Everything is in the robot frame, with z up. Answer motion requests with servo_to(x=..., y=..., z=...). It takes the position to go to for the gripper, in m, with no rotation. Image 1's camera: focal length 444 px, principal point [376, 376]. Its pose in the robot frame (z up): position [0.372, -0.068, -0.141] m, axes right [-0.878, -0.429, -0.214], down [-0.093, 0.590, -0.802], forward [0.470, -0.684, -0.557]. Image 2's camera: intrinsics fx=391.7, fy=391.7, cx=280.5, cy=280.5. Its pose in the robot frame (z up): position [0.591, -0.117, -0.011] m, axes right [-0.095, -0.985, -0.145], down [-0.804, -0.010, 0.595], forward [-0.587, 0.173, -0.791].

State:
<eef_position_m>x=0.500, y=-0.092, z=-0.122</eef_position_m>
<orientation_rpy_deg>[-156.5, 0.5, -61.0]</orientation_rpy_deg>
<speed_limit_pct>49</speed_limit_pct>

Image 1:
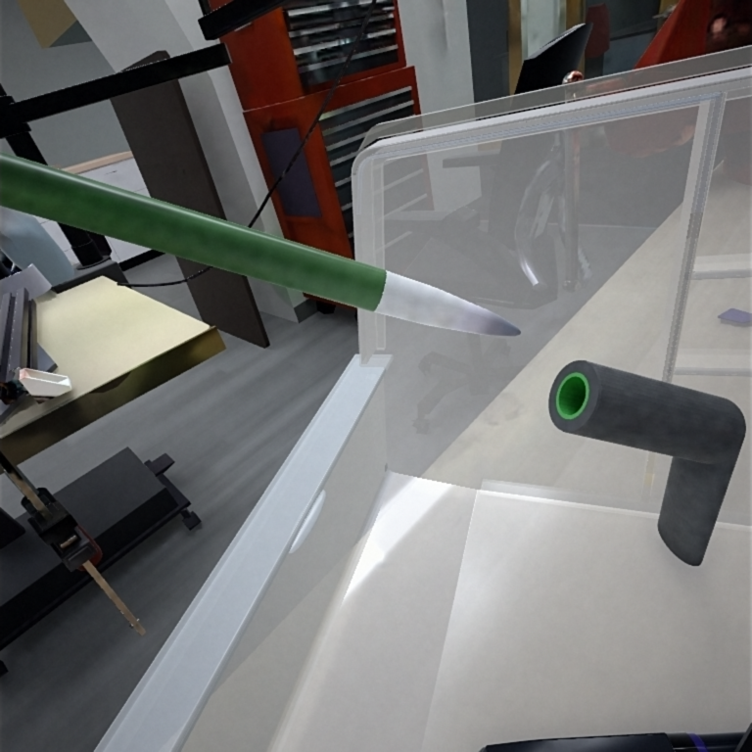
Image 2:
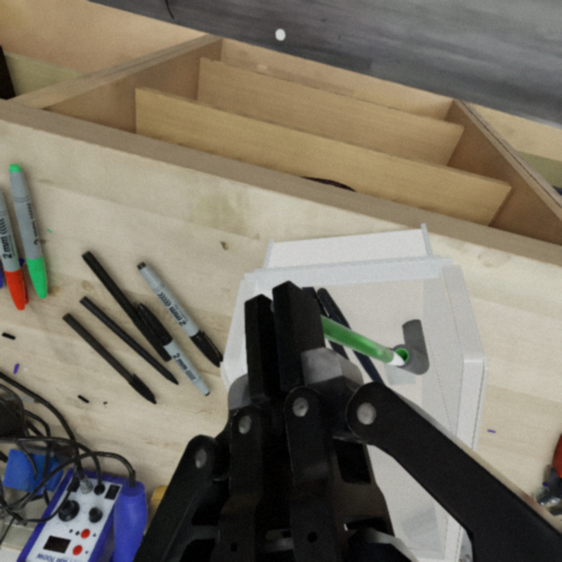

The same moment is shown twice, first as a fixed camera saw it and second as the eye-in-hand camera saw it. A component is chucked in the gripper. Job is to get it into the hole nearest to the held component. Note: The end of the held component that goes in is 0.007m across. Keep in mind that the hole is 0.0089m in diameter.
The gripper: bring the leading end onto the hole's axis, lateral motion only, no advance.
servo_to(x=0.502, y=-0.086, z=-0.130)
